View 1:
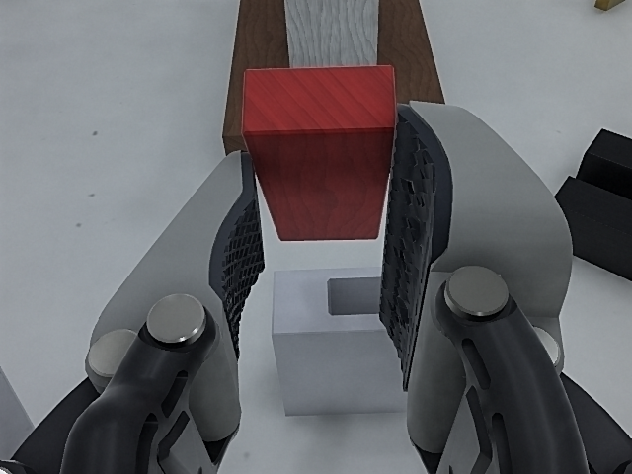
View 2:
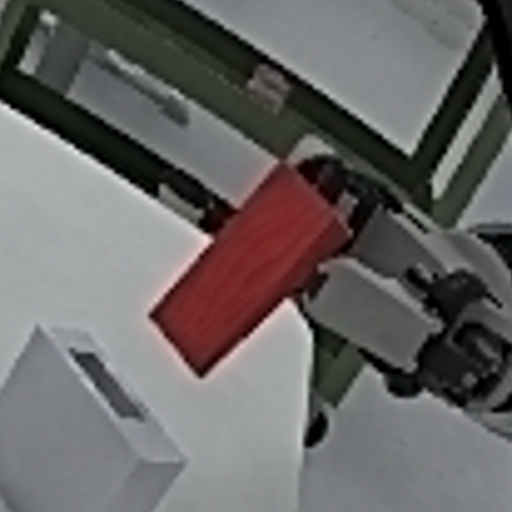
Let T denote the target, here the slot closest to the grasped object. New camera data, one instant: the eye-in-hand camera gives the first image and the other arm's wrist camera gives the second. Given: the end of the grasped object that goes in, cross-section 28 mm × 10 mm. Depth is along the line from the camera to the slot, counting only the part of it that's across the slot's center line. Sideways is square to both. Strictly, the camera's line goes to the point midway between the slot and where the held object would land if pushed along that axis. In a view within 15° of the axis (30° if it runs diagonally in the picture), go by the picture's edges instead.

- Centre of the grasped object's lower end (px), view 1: (328, 232)
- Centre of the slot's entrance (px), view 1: (378, 294)
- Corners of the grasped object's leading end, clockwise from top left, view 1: (279, 225), (377, 223), (378, 240), (279, 242)
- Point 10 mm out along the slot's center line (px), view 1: (379, 275)
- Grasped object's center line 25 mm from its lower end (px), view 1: (325, 196)
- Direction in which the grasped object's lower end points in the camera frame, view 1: [0.05, 0.35, 0.93]
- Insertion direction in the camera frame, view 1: [0.04, 0.67, 0.74]
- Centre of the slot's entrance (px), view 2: (106, 384)
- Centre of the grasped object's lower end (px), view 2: (173, 347)
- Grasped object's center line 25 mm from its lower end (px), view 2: (226, 292)
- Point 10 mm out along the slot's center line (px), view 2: (121, 361)
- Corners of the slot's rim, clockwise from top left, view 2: (66, 349), (94, 352), (147, 421), (119, 418)
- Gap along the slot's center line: 28.9 mm
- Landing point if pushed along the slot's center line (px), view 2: (129, 416)
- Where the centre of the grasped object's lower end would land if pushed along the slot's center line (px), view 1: (331, 293)

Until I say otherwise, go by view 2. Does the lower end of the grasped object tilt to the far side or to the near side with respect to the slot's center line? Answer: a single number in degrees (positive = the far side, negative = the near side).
-17

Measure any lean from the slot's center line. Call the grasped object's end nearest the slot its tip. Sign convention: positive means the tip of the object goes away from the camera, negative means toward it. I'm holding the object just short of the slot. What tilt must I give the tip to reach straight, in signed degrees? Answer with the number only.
17

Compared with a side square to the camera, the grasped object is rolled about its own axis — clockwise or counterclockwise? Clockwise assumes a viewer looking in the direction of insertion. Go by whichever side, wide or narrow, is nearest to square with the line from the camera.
Clockwise

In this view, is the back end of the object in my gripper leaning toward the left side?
No

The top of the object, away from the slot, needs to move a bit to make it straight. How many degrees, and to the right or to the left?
12° to the left

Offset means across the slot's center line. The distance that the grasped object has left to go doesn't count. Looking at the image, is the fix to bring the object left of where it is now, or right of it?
The fix is to bring it left.

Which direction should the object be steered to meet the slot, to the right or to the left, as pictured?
It should be steered to the left.

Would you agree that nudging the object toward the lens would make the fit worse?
Yes

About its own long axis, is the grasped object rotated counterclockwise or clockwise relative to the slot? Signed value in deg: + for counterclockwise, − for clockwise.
-2

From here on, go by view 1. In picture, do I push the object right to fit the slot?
Yes

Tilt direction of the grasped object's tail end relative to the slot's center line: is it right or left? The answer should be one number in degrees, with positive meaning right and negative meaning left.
1
